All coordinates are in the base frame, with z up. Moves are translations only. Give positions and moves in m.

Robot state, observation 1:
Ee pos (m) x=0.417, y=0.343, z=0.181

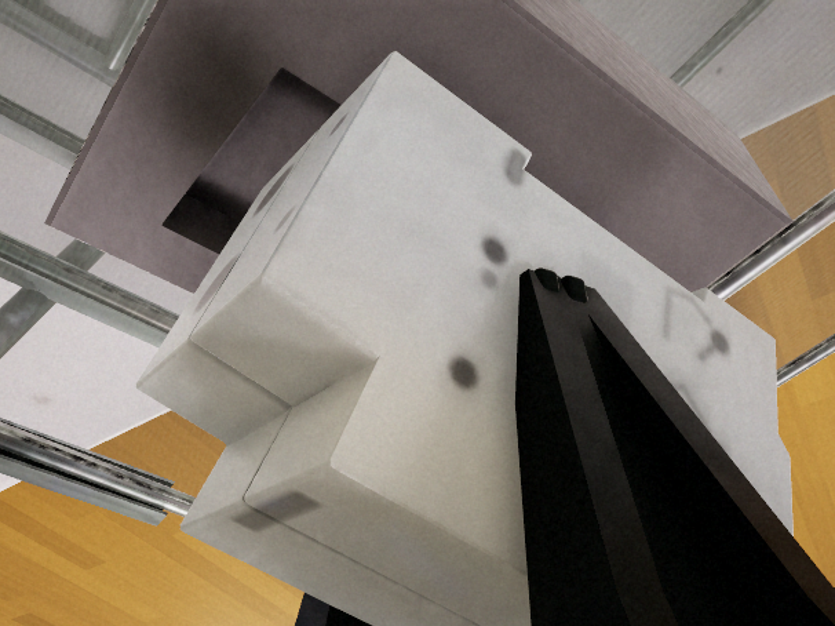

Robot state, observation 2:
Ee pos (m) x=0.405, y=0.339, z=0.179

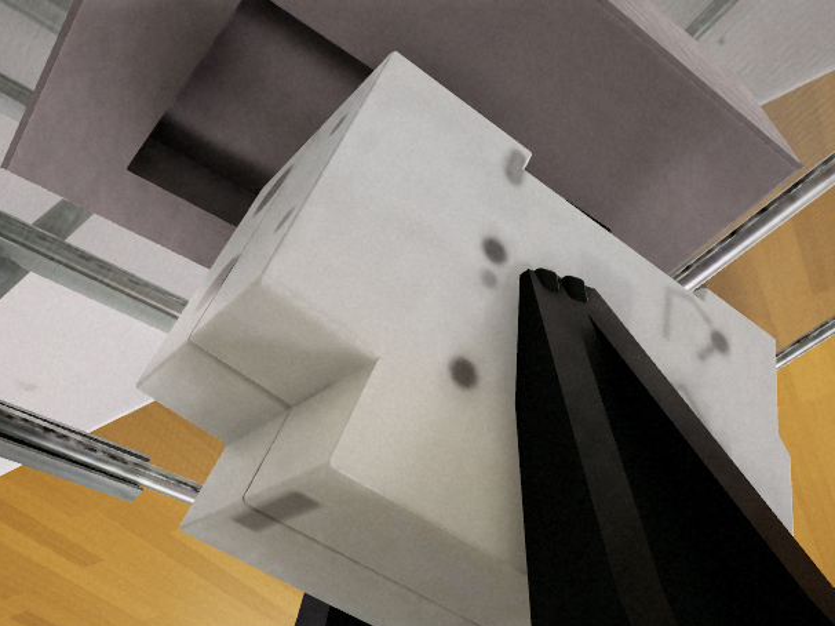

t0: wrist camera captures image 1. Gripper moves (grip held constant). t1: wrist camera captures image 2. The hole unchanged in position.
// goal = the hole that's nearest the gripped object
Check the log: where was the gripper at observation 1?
x=0.417, y=0.343, z=0.181
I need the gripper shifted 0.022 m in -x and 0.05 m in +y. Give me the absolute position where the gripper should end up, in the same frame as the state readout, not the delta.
x=0.383, y=0.389, z=0.179
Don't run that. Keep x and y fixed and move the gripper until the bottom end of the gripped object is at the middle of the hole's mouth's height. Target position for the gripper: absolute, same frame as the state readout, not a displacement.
x=0.405, y=0.339, z=0.154
